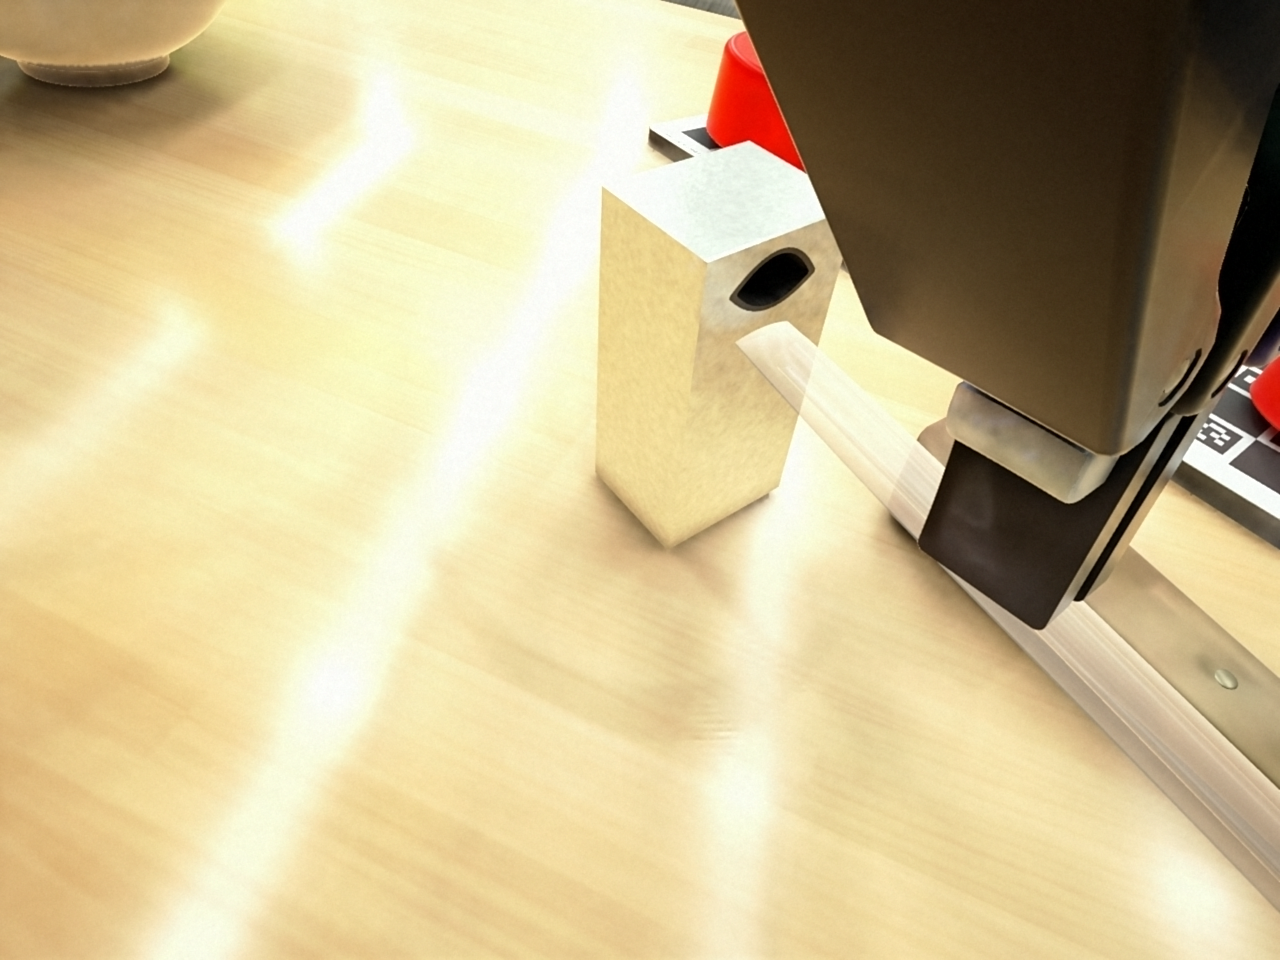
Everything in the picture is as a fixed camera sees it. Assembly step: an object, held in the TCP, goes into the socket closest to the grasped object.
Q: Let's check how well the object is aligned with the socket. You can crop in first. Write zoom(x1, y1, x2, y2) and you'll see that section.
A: zoom(560, 90, 990, 520)
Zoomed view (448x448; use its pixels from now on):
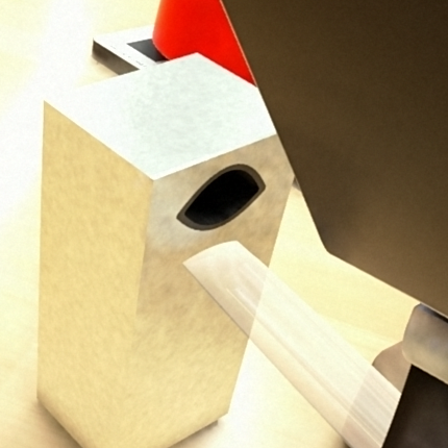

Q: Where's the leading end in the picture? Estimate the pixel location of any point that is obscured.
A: (210, 251)

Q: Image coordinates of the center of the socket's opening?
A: (223, 197)

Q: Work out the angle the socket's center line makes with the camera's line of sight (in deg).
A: 57°

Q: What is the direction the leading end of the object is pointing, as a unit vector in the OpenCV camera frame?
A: [-0.58, -0.71, 0.39]

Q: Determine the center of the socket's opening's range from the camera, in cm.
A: 14.7 cm

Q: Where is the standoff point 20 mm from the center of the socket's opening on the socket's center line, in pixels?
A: (309, 258)

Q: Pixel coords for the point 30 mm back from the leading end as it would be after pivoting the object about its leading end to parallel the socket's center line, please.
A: (340, 351)

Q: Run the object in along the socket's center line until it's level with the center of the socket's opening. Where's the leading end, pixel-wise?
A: (198, 242)

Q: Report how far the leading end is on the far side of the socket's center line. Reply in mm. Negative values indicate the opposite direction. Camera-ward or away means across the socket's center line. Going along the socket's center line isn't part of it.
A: +1.8

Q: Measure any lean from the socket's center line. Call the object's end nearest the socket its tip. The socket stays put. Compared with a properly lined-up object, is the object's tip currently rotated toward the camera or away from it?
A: The tip is rotated 7° toward the camera.

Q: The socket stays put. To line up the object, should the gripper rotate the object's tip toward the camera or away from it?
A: Rotate the tip 7° away from the camera.

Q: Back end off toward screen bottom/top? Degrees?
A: Toward screen bottom, 7°

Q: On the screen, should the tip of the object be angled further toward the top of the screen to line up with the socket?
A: No
